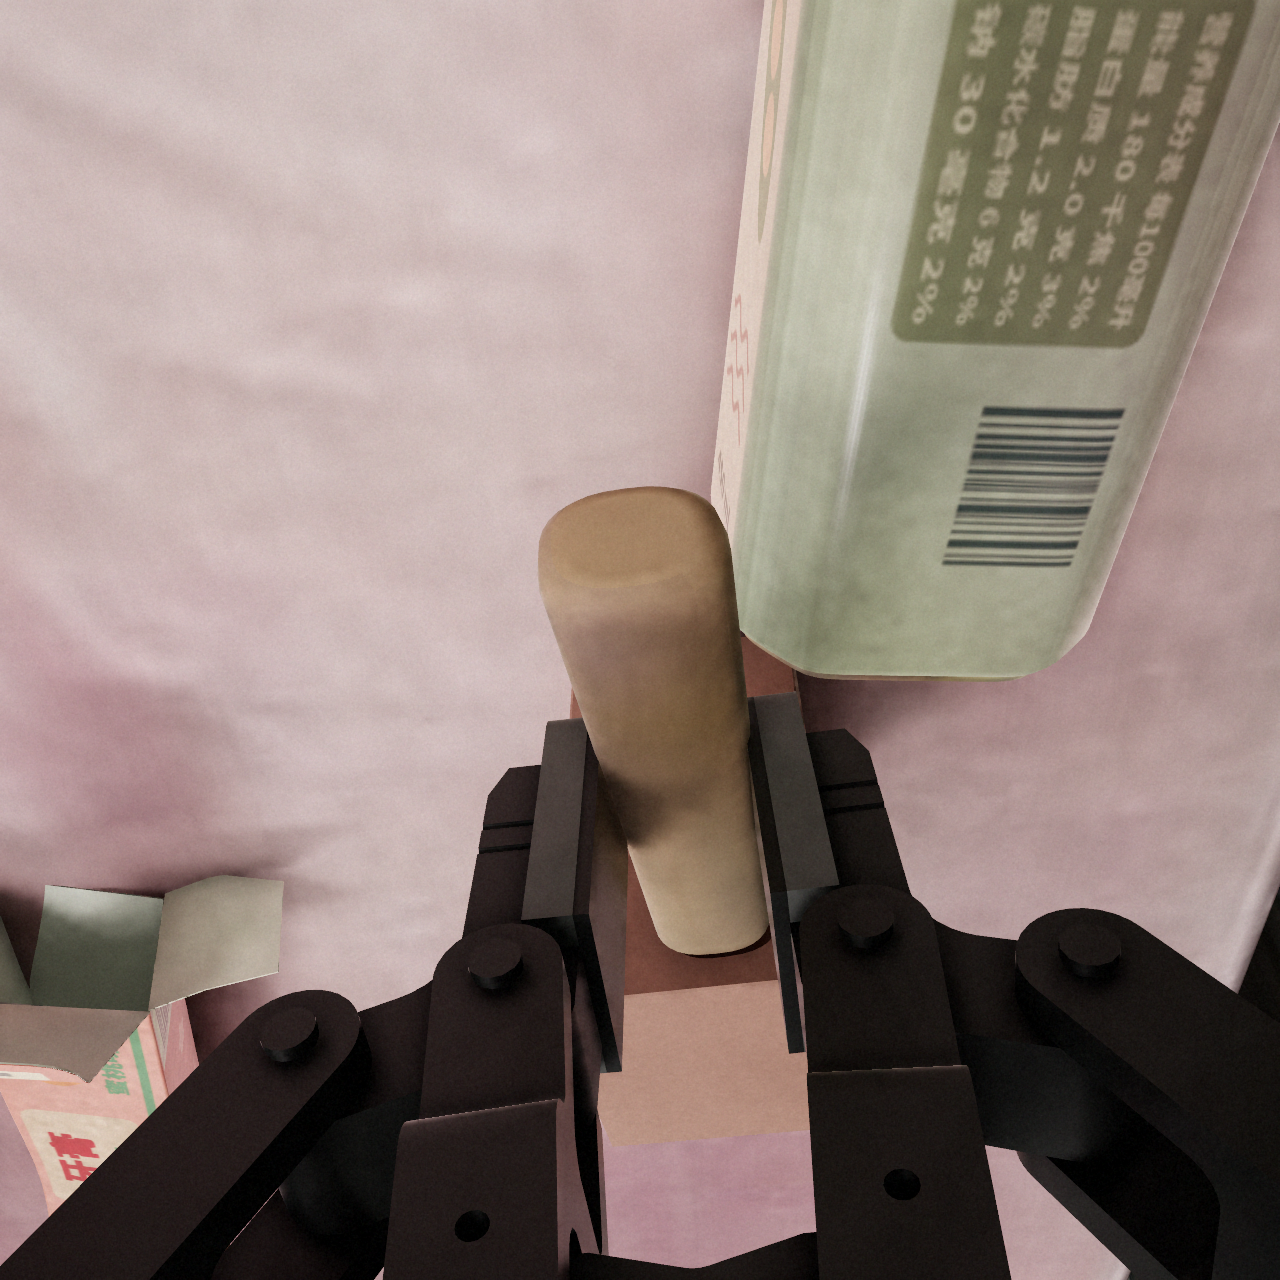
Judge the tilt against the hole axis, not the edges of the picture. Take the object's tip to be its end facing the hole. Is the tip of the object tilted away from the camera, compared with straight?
Yes
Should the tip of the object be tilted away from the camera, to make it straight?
No
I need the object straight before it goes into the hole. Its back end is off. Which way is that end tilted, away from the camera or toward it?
Toward the camera.
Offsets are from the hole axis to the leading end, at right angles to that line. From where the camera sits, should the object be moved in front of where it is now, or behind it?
behind
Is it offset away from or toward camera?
Toward
